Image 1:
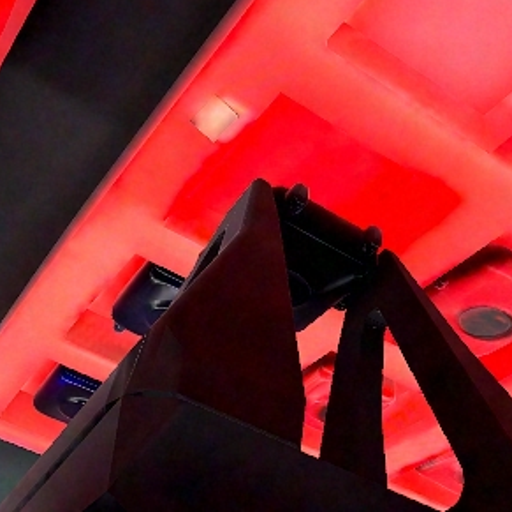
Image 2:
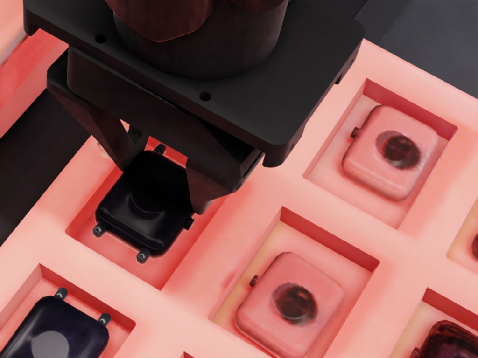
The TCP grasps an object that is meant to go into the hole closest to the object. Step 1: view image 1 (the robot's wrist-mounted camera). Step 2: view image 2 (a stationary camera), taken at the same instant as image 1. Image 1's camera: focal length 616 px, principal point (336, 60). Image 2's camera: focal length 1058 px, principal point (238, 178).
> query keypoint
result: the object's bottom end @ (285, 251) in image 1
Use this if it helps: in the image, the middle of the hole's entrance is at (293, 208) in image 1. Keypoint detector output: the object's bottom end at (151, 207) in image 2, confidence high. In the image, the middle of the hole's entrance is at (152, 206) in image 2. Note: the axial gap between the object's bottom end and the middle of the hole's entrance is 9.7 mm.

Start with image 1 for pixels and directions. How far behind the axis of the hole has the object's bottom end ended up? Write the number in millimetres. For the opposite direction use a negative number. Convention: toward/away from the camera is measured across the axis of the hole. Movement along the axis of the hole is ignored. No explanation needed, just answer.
5.2
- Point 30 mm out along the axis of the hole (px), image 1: (273, 311)
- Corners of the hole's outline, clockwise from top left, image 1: (281, 89), (442, 190), (302, 300), (160, 225)
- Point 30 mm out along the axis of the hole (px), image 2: (153, 173)
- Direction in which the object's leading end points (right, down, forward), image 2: [-0.09, 0.48, 0.88]
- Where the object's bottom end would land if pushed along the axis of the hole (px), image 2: (151, 217)
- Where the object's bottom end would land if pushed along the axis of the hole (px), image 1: (291, 221)
